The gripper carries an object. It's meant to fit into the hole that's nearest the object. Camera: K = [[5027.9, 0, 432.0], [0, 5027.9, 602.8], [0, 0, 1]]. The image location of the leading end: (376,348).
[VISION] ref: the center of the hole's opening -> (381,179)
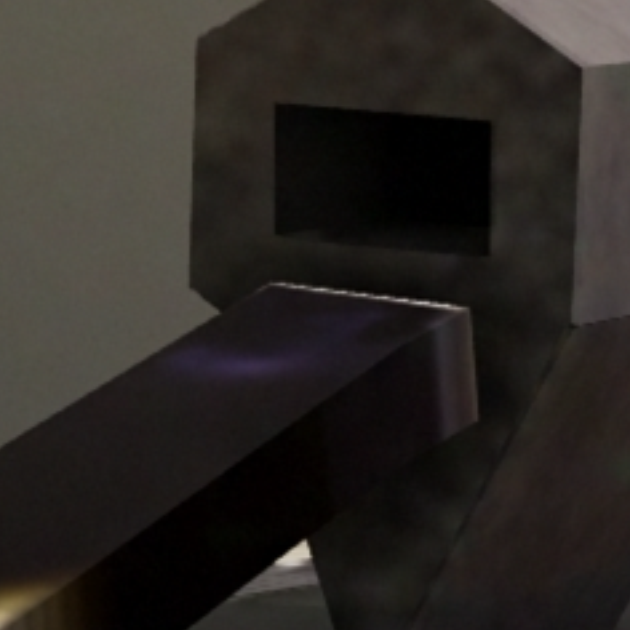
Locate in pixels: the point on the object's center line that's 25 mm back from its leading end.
(218,452)
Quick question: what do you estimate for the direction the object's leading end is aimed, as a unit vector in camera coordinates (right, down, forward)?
[0.42, -0.33, 0.85]
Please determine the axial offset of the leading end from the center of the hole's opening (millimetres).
7.5
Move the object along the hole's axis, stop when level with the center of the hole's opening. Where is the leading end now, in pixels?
(423,339)
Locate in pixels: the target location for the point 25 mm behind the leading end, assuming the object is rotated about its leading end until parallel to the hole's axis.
(207,382)
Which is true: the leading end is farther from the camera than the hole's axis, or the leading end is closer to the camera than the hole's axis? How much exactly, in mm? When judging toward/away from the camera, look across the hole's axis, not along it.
1.3 mm closer
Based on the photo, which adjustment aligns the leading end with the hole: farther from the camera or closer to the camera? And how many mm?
1.3 mm farther
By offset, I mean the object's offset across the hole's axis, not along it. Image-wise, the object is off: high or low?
Low
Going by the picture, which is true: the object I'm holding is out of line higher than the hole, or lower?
lower
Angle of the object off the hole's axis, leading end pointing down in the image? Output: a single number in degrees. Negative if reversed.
-11
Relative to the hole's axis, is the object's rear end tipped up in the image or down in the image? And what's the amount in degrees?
11 degrees down
